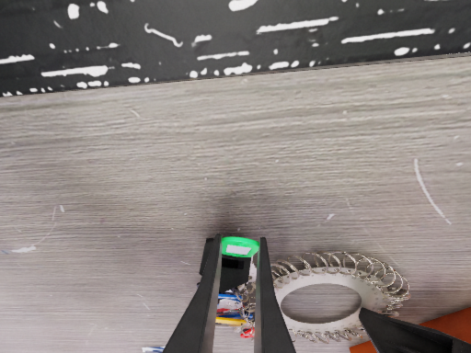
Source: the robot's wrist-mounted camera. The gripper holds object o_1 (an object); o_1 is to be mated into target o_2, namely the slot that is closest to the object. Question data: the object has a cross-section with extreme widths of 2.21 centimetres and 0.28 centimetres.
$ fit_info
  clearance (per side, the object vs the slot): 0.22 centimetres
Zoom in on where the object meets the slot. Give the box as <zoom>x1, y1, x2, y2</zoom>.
<zoom>180, 210, 280, 310</zoom>
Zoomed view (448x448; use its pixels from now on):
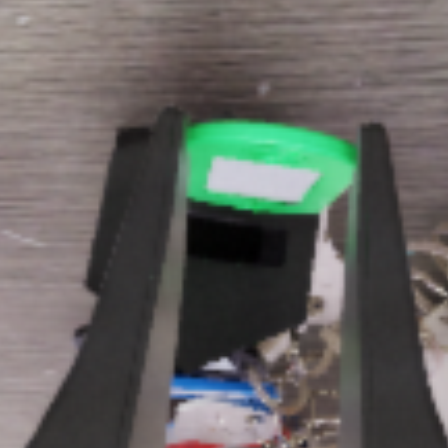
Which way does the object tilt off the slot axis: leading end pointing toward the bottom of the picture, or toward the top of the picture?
down
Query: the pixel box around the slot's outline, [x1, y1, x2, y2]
[127, 201, 287, 267]
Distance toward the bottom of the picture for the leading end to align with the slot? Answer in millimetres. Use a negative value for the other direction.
+5.2
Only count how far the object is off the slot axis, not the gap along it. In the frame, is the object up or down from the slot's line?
It's up from the line in the frame.
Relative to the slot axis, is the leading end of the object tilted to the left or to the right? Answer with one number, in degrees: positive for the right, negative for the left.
+2.6
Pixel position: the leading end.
(247, 201)
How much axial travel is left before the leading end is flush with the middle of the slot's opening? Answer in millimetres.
Can't tell exactly when looking along the axis: roughly 3 to 22 mm. A look from the side would settle it.
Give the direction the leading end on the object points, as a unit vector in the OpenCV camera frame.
[-0.08, 0.45, 0.89]
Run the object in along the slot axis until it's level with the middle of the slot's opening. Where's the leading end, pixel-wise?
(237, 203)
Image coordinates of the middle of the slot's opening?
(207, 236)
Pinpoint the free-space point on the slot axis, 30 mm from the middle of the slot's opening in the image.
(227, 236)
